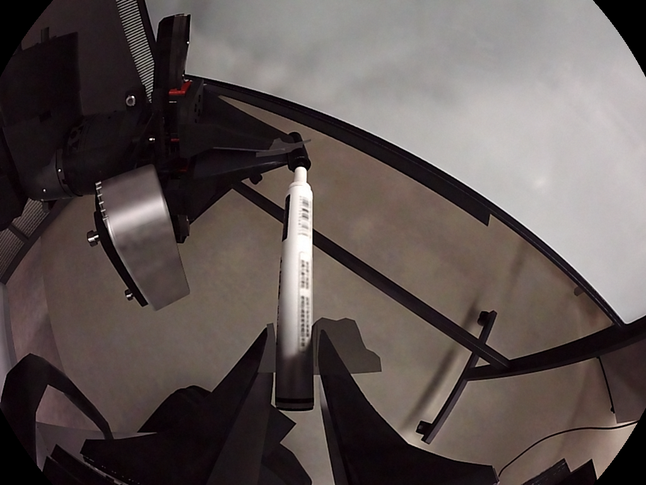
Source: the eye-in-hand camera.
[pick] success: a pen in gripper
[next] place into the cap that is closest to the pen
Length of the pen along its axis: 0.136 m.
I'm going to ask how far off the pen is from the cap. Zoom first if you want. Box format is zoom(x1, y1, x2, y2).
zoom(270, 120, 370, 220)
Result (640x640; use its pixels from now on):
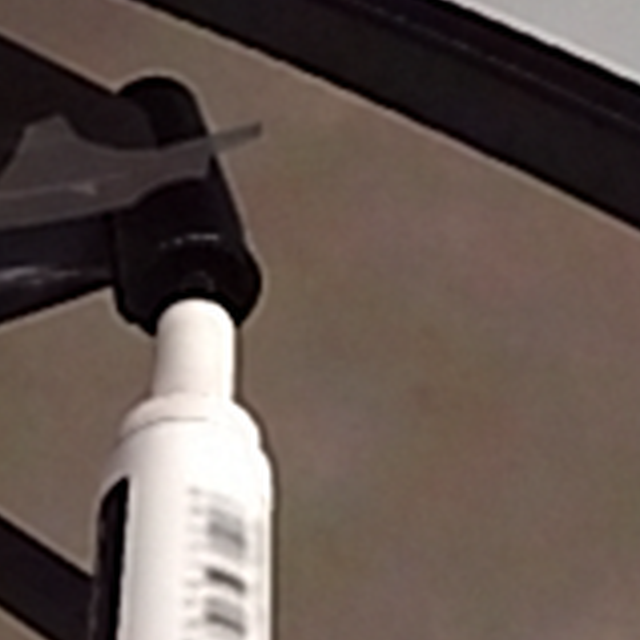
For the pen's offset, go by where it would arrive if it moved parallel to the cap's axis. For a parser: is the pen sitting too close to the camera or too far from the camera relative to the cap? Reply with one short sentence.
It is too close to the camera.
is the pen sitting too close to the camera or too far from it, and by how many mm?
too close to the camera, 4.3 mm
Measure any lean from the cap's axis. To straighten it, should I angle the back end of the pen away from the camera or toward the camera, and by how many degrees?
Toward the camera, 3 degrees
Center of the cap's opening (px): [194, 292]
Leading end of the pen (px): [197, 275]
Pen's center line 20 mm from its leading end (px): [189, 419]
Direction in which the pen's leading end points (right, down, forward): [-0.02, -0.86, 0.51]
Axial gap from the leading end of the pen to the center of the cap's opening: 3.1 mm
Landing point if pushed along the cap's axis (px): [193, 257]
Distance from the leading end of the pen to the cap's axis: 4.4 mm
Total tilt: 12°
